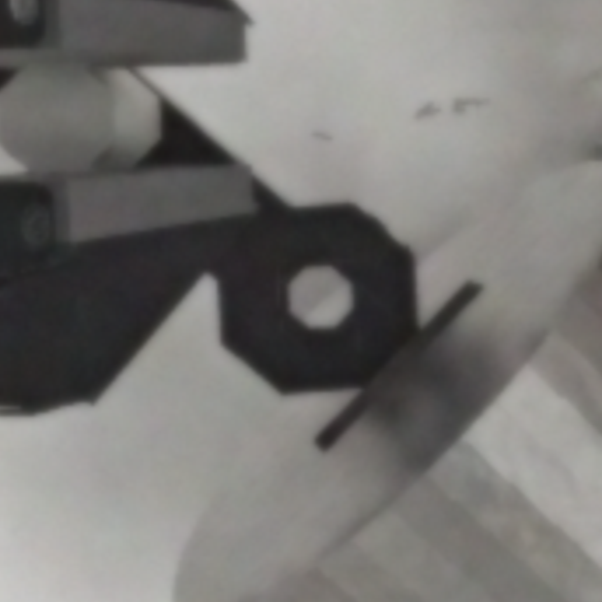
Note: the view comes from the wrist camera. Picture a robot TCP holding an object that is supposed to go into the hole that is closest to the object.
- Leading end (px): (391, 357)
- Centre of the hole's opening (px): (399, 363)
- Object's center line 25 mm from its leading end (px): (252, 239)
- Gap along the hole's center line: 2 mm
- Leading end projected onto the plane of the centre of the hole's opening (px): (401, 366)
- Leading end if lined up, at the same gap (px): (389, 354)
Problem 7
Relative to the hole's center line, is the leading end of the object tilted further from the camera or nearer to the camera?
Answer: Nearer
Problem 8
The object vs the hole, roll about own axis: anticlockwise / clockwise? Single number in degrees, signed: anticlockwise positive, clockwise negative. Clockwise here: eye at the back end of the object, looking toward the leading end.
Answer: -11
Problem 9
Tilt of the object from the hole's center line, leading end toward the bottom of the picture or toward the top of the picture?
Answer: Up
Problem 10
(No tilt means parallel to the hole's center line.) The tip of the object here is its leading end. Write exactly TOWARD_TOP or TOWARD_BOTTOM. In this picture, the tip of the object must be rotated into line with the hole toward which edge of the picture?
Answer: TOWARD_BOTTOM
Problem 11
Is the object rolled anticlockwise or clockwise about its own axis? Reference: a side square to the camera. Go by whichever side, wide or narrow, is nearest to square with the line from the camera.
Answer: Clockwise
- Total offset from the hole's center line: 2 mm
